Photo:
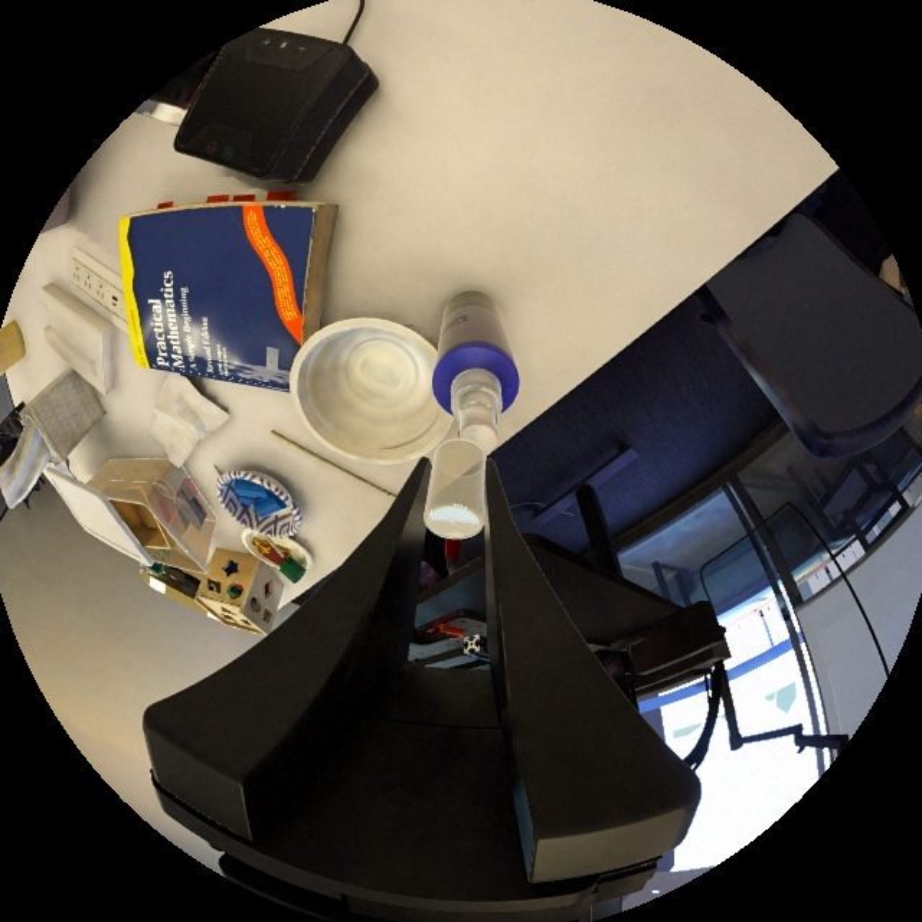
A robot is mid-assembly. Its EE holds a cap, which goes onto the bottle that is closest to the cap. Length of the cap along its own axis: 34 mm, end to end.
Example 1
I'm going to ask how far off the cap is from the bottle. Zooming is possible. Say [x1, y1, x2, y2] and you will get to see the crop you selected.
[370, 380, 540, 550]
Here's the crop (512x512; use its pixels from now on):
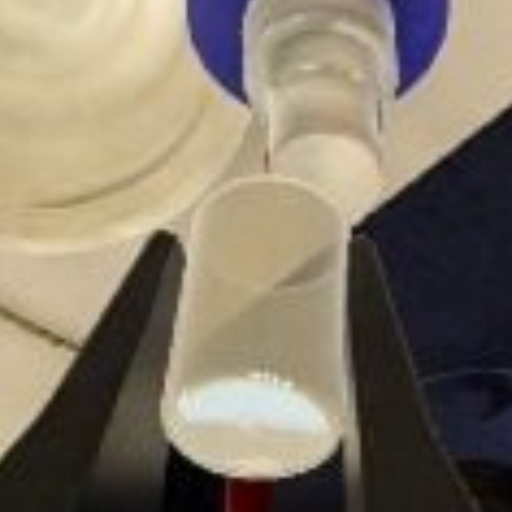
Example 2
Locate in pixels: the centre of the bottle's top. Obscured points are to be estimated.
[325, 182]
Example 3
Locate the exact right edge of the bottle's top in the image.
[383, 181]
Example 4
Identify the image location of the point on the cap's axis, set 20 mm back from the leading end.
[260, 343]
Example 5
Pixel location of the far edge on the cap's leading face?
[273, 292]
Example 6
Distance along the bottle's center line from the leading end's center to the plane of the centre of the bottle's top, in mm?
13 mm
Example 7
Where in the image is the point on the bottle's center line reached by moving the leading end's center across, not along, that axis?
[328, 238]
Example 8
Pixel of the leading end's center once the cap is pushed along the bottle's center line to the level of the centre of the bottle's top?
[271, 180]
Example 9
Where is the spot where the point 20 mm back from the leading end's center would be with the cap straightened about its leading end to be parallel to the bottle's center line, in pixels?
[269, 342]
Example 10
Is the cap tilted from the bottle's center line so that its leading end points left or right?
right
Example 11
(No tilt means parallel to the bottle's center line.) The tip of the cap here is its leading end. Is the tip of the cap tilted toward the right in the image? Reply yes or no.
yes
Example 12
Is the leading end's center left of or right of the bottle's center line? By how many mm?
8 mm left
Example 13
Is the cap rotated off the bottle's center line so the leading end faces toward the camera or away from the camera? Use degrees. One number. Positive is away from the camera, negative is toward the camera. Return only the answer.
-1
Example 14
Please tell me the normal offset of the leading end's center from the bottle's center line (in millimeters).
8
